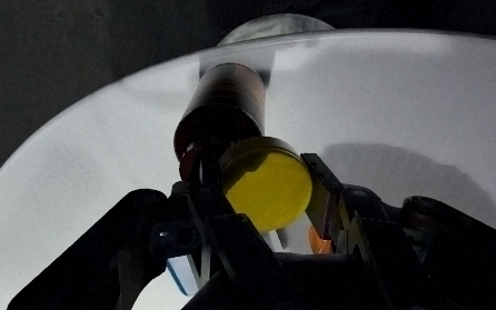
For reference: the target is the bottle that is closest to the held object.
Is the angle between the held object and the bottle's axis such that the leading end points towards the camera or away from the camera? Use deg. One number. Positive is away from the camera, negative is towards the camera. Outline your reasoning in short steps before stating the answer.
Leading end at [258, 176]
10 mm back along its center line: [262, 188]
If it were straight, that would be at [258, 189]
The difference has a component of 1.4 px towards the camera
At about 1.92 px/mm, that's 1.4 / 1.92 = 0.7 mm
Its back end leans asin(0.7 / 10) = 4° that way, so its leading end points away from the camera
=> 4

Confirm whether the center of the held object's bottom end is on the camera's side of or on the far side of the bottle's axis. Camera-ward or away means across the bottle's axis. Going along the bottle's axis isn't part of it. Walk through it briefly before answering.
Leading end at [258, 176], bottle at [211, 173]
Gap along the axis ≈ 7.5 mm
Pushed straight on, it lands at [258, 167]
Its miss has a component of 13.2 px towards the camera
Scale that way ≈ 1.75 px/mm
Offset = 13.2 / 1.75 = 7.5 mm
=> Camera's side

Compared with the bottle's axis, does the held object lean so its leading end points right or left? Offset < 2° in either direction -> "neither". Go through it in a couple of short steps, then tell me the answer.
Leading end at [258, 176]
10 mm back along its center line: [262, 188]
If it were straight, that would be at [258, 189]
The difference has a component of 4.4 px right
At about 2.41 px/mm, that's 4.4 / 2.41 = 1.8 mm
Its back end leans asin(1.8 / 10) = 10° that way, so its leading end points left
=> Left
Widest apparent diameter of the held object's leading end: 90 px
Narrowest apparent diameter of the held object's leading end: 75 px
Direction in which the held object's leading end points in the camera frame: [0.00, -0.41, 0.91]
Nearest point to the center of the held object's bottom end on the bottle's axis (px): [209, 182]
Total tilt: 11°
